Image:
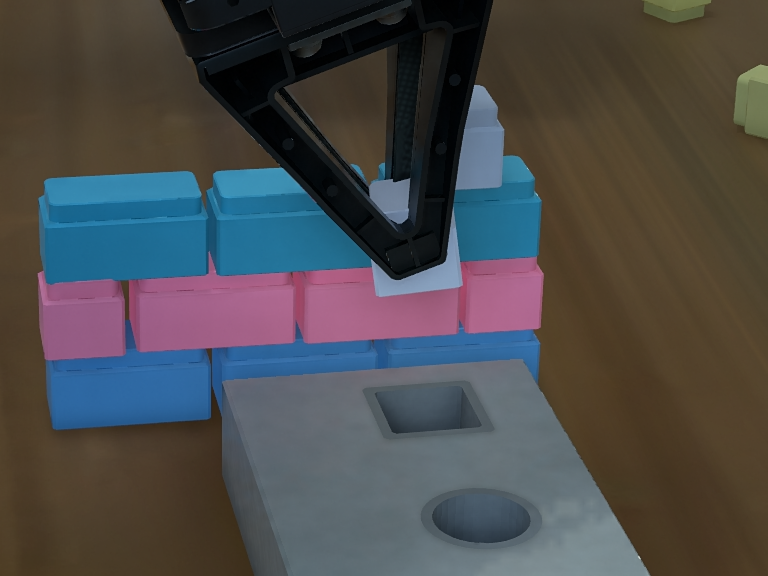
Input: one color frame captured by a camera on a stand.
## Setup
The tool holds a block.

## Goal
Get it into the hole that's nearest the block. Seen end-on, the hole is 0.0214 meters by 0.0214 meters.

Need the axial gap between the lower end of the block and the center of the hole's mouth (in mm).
32 mm

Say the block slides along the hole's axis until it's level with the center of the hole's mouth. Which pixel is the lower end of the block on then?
(413, 396)

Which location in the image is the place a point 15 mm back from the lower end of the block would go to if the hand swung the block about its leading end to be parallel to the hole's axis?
(419, 213)

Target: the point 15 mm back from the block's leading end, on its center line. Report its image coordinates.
(410, 215)

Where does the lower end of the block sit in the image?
(417, 272)

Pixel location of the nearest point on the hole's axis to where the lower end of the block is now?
(432, 284)

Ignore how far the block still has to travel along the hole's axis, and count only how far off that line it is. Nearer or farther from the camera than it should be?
farther

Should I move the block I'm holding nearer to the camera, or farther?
I should move it nearer.

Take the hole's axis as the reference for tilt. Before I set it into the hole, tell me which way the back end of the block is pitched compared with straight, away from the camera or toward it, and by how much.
Toward the camera by 3°

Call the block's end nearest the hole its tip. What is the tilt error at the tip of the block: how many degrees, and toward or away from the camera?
3° away from the camera

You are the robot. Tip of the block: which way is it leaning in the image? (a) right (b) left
a

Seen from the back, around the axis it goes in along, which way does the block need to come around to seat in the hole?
Counterclockwise

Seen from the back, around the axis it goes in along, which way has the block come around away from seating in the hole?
Clockwise

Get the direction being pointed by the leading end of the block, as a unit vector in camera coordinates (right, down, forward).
[0.12, 0.88, 0.46]

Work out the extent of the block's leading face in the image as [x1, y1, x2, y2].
[373, 248, 463, 298]

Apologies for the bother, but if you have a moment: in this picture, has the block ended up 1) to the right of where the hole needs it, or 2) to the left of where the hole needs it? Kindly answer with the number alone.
2

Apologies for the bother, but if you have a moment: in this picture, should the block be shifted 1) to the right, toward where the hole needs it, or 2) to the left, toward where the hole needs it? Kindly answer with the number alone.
1

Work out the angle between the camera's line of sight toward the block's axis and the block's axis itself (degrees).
63 degrees

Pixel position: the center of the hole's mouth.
(427, 409)

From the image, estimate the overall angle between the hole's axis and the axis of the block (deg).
9 degrees
